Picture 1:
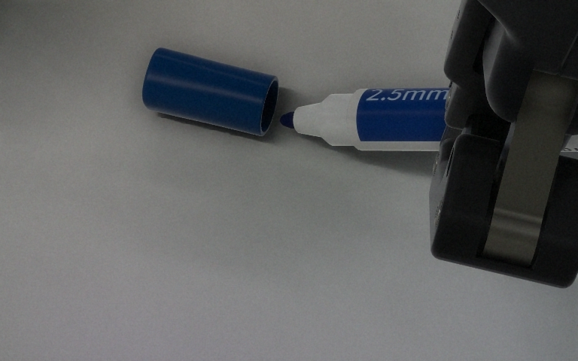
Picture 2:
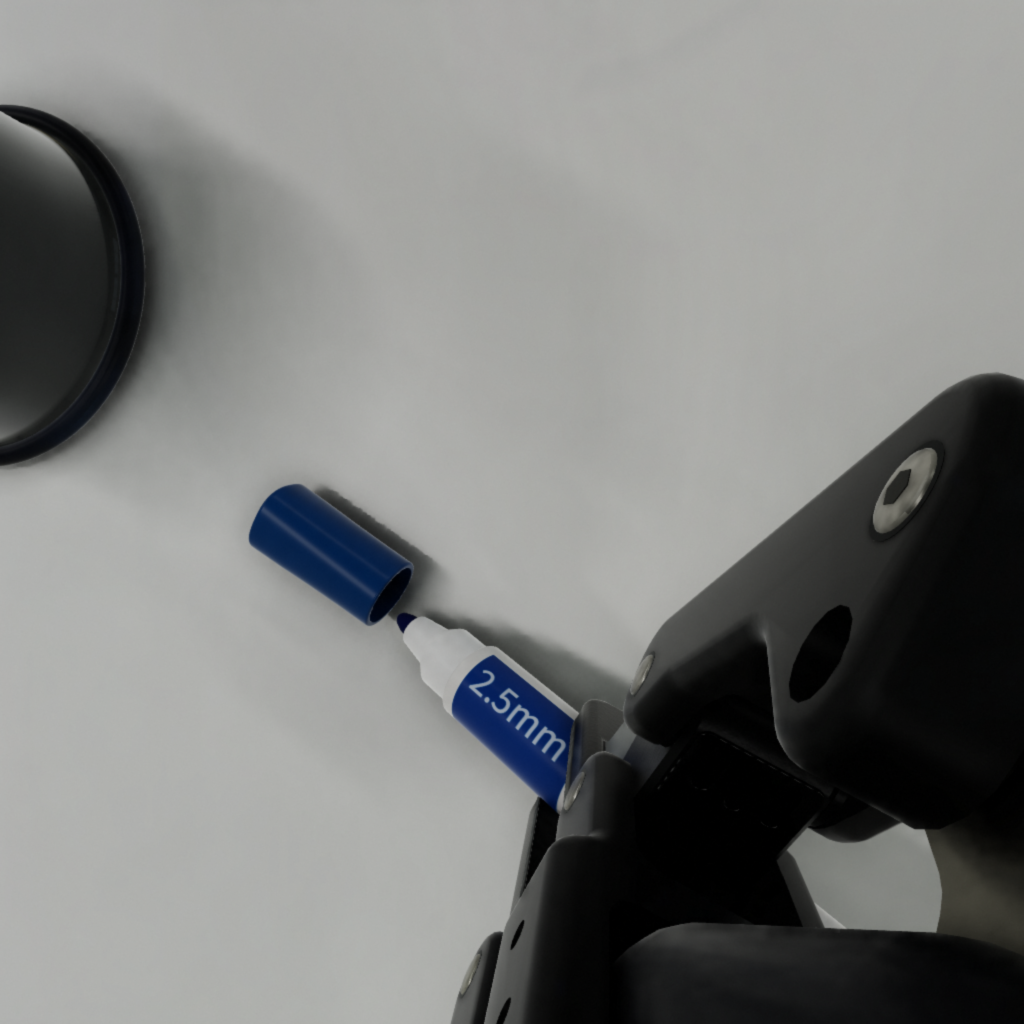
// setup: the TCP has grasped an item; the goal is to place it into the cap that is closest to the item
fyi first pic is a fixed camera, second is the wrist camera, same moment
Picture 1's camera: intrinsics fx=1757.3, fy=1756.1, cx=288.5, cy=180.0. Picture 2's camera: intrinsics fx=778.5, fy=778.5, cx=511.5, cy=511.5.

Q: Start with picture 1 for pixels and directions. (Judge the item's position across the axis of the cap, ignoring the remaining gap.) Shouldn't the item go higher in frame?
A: Yes

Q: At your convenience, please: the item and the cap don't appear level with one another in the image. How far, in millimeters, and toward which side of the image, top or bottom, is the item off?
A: Toward the bottom, 3 mm

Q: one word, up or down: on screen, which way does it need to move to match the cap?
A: up

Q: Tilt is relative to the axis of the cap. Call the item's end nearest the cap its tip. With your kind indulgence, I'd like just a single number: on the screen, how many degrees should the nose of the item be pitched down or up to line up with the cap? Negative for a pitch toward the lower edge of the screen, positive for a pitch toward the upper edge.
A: +11.9°

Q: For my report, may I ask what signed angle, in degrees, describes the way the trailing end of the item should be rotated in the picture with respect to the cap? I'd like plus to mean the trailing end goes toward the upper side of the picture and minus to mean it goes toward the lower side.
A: -11.9°

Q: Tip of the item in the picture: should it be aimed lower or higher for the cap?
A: higher

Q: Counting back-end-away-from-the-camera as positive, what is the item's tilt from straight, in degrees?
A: -20.6 degrees

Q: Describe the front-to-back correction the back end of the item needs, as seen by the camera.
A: Leaning away from the camera
